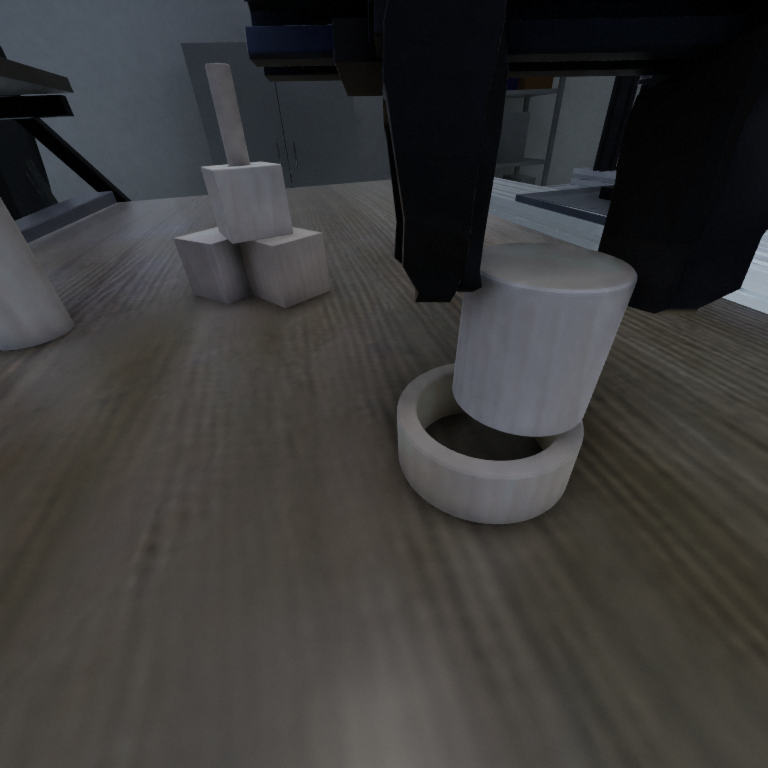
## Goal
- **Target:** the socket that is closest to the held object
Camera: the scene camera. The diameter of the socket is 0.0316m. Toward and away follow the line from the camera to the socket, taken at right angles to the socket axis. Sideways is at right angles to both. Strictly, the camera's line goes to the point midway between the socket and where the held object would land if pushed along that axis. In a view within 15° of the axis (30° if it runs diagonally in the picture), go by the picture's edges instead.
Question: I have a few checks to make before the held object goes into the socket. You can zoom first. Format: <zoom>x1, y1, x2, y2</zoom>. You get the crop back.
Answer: <zoom>370, 200, 700, 530</zoom>
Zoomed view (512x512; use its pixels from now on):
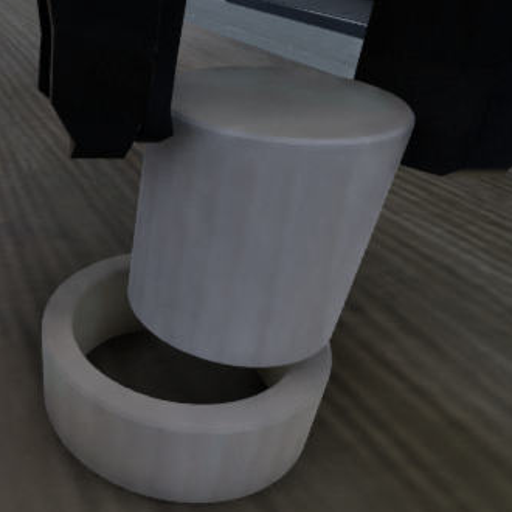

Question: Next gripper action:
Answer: Shift the held object 5.9 mm to the left and 4.1 mm toward the viewer. Then push it straight in.

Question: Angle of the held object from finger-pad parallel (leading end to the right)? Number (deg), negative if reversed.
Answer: 0
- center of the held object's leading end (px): (226, 301)
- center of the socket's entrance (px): (180, 321)
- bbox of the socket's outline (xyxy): [71, 263, 296, 401]
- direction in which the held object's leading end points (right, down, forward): [0.01, 0.82, 0.57]
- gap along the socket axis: 2.1 mm
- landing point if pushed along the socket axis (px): (223, 312)
